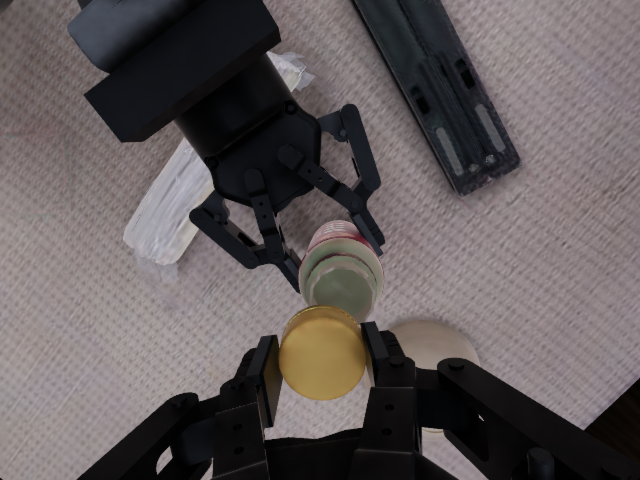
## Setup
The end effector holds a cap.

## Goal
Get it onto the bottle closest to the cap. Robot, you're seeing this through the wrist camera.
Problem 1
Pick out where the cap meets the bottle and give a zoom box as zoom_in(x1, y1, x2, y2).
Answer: zoom_in(210, 230, 420, 440)
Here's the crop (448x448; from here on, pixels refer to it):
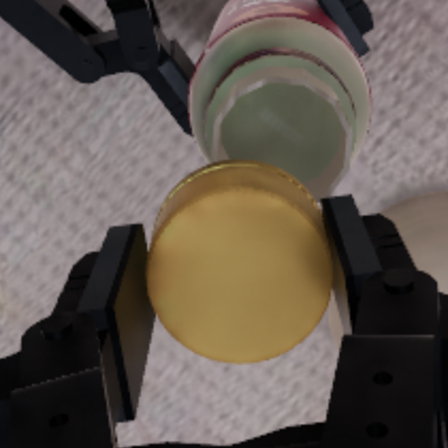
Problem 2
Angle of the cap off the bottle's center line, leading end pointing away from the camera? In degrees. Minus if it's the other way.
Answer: 1
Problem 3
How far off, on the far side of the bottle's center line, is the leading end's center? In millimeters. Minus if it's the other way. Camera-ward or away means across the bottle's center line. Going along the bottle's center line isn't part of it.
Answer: 19
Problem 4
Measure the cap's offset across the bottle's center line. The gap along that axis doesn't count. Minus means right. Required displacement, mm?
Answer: -9 mm
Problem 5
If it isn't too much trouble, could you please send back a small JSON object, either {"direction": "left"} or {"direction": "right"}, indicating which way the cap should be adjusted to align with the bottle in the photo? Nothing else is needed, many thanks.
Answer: {"direction": "right"}
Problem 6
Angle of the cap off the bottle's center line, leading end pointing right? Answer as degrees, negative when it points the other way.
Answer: -2
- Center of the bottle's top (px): (281, 146)
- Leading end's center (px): (239, 242)
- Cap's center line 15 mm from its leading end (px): (239, 273)
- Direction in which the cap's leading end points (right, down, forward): [0.01, -0.14, 0.99]
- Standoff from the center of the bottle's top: 11 mm
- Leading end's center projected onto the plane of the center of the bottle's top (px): (241, 222)
